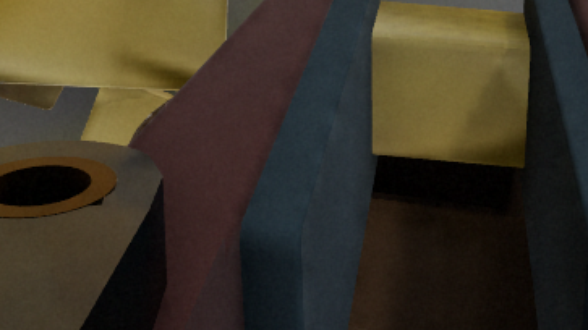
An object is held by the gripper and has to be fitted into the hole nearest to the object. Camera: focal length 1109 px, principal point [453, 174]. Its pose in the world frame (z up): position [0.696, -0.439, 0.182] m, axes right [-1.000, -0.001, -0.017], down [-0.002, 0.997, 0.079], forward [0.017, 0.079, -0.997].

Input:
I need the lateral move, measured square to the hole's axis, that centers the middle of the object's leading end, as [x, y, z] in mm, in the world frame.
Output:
[0.2, -2.9, -7.0]

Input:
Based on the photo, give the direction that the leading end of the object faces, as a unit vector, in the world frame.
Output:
[0.07, 0.95, -0.32]

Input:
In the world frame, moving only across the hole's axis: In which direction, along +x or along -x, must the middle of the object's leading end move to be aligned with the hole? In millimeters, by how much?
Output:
+x, 0.2 mm

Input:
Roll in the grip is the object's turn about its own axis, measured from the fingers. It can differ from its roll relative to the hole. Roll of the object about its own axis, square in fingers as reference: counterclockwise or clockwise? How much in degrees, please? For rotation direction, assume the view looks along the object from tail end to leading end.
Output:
Clockwise, 4 degrees

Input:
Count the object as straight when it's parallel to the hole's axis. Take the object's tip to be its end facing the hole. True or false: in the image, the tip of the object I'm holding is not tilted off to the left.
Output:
True

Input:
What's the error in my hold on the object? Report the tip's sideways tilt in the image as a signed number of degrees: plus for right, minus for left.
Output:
6°

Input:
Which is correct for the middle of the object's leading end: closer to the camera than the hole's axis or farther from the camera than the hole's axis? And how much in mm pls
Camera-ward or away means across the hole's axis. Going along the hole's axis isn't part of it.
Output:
Closer, 7.6 mm

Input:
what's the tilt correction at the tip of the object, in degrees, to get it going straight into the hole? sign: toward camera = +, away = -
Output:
-4°

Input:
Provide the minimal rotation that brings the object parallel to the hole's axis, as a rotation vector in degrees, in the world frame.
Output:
[-4, -2, -6]

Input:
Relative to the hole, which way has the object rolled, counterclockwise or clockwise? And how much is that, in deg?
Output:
Clockwise, 6 degrees

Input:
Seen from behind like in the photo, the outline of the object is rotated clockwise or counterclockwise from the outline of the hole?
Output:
clockwise

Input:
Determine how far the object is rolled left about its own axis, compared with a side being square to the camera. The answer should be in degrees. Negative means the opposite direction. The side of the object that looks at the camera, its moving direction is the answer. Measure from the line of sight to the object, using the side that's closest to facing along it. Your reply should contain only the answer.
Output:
+4

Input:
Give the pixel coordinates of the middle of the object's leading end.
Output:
[437, 138]

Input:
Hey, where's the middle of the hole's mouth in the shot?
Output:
[425, 172]

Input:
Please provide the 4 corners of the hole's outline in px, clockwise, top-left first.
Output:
[332, 130], [516, 156], [527, 219], [322, 191]

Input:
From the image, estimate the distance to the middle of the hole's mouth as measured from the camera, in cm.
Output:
12.0 cm

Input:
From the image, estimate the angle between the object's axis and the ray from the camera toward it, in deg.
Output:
69 degrees

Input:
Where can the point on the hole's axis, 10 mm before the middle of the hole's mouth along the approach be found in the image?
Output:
[440, 88]

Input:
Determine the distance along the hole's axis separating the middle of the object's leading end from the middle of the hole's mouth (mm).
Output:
7.8 mm

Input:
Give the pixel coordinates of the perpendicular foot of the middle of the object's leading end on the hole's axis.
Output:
[437, 107]

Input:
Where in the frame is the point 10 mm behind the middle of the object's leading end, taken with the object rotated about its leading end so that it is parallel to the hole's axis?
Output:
[454, 44]

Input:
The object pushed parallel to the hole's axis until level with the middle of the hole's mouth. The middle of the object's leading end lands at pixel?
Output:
[424, 206]
